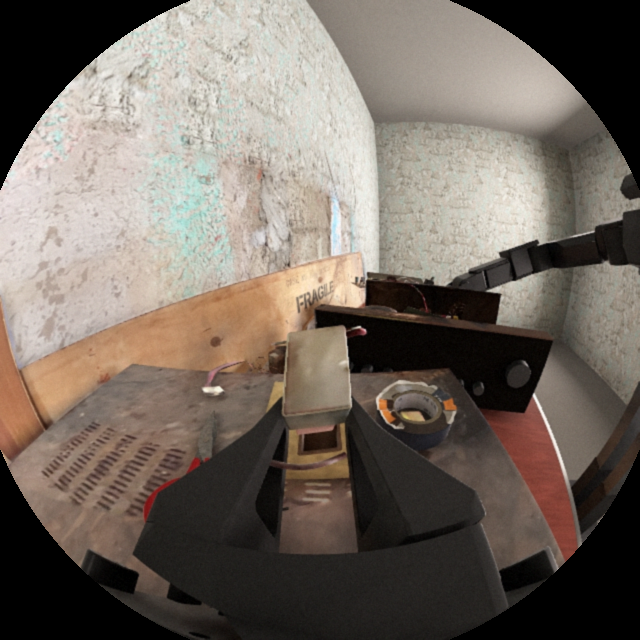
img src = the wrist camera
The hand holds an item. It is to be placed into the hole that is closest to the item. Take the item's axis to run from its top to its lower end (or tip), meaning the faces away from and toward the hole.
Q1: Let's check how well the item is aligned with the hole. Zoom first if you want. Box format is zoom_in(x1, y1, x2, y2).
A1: zoom_in(210, 310, 410, 510)
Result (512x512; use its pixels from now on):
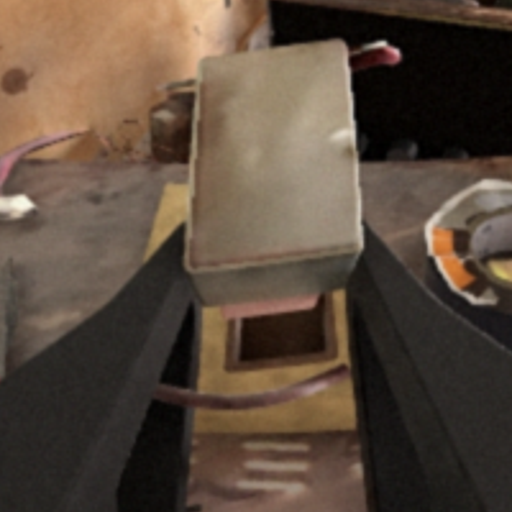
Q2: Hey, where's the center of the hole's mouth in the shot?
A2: [281, 304]
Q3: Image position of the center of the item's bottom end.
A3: [269, 241]
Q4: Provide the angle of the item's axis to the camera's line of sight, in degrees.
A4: 18
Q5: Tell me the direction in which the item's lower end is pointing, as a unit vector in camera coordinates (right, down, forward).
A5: [0.00, 0.62, 0.79]
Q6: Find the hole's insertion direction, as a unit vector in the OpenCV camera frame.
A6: [0.03, 0.95, 0.32]
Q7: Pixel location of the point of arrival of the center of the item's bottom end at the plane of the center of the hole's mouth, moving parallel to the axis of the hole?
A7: [272, 313]
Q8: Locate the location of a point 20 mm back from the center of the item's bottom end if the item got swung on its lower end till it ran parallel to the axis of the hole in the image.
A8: [265, 170]
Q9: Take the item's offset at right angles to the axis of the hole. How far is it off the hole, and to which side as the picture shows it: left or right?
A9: 2.3 mm to the left
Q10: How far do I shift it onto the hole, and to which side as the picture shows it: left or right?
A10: 2.3 mm to the right
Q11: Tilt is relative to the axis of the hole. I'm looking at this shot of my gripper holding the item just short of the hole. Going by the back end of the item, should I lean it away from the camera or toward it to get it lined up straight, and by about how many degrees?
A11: Away from the camera, 34°
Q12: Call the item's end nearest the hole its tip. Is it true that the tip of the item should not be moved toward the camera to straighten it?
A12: No
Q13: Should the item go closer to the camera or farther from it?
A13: Farther
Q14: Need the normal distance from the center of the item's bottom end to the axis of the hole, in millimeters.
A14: 4.0
